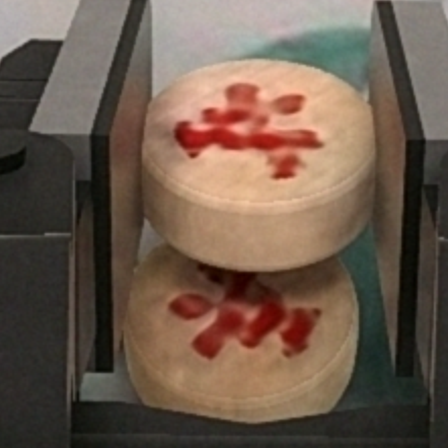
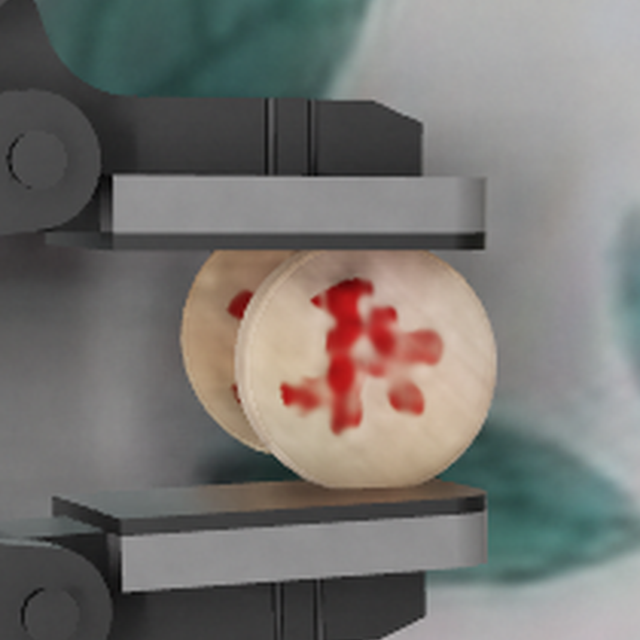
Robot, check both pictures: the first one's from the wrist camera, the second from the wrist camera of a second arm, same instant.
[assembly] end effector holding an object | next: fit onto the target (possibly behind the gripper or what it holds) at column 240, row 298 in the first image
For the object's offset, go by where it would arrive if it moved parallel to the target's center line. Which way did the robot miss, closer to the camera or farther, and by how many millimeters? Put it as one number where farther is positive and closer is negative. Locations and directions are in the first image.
+5.5 mm

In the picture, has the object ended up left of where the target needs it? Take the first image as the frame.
No

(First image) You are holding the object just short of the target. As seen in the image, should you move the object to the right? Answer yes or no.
No

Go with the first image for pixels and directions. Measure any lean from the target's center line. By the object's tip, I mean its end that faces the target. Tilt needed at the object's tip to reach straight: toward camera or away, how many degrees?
Away, 9°
